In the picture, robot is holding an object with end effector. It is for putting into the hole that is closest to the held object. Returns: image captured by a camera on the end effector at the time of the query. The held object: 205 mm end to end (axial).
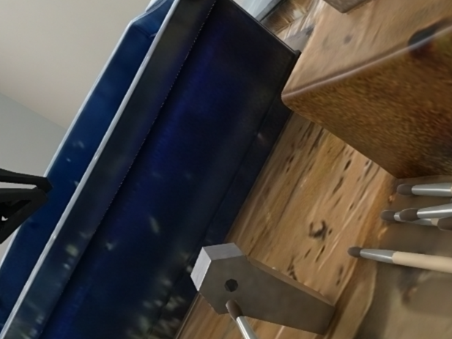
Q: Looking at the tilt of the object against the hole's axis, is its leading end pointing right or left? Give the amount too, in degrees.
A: left, 6 deg
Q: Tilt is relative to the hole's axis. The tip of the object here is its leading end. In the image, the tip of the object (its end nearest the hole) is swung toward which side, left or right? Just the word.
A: left
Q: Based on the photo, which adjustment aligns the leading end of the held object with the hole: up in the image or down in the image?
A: up
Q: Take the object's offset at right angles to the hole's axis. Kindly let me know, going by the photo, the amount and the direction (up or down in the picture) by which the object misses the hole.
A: Down, 2.4 mm
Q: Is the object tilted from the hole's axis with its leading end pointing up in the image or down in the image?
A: up
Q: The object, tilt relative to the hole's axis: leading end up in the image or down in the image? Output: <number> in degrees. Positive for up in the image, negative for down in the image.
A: 14
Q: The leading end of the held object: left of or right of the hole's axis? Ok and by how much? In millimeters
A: left, 4.1 mm
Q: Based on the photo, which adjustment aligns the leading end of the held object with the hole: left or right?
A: right
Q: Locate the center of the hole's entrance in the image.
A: (231, 285)
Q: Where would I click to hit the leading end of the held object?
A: (229, 300)
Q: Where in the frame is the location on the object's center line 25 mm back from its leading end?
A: (245, 328)
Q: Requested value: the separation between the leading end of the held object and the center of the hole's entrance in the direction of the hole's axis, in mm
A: 15.8 mm
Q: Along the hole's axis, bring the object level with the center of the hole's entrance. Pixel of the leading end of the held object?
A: (223, 290)
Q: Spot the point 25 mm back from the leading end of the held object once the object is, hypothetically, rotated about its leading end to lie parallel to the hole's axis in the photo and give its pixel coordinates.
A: (239, 316)
